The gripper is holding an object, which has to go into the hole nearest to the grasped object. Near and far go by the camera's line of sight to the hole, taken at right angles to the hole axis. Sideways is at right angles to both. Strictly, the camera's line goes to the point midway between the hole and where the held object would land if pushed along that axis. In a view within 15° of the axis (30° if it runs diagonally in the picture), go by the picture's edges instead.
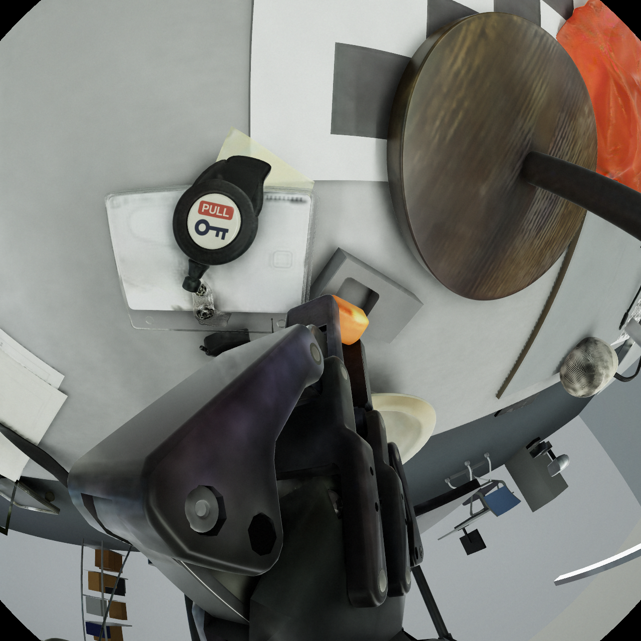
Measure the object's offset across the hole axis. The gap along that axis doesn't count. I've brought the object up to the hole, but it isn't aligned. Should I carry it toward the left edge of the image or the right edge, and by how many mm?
The right edge, 10.1 mm

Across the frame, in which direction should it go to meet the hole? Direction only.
right

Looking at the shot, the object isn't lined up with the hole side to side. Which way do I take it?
Right
